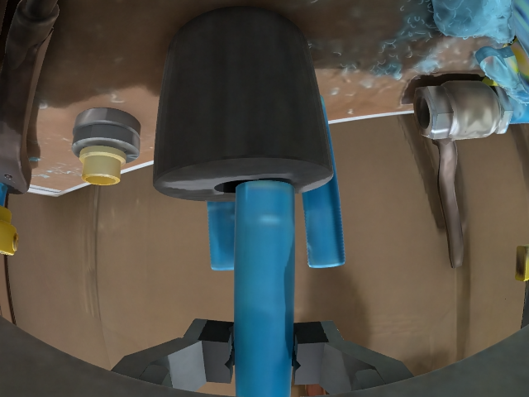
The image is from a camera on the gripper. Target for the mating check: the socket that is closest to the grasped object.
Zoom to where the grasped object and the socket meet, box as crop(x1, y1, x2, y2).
crop(150, 130, 400, 380)
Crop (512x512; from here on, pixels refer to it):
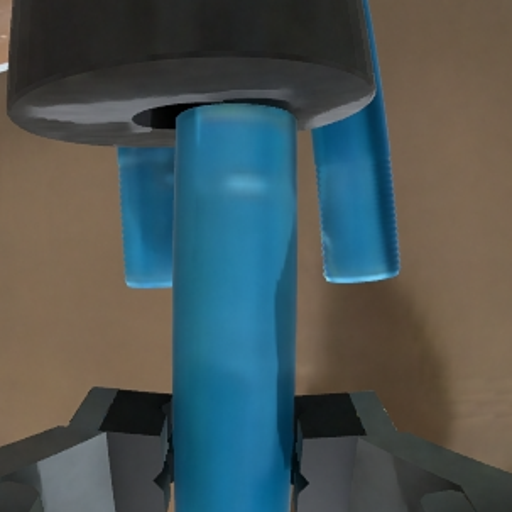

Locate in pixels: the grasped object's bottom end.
(236, 118)

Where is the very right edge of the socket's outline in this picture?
(252, 113)

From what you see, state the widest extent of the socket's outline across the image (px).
121

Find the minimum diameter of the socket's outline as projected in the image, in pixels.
27

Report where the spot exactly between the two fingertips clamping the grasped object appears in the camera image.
(233, 423)

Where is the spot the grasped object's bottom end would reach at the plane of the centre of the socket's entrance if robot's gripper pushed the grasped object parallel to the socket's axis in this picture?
(236, 110)

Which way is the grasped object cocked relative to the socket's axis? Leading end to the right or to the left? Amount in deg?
5° right

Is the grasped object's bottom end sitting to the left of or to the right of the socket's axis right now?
right

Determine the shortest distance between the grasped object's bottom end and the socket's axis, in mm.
9
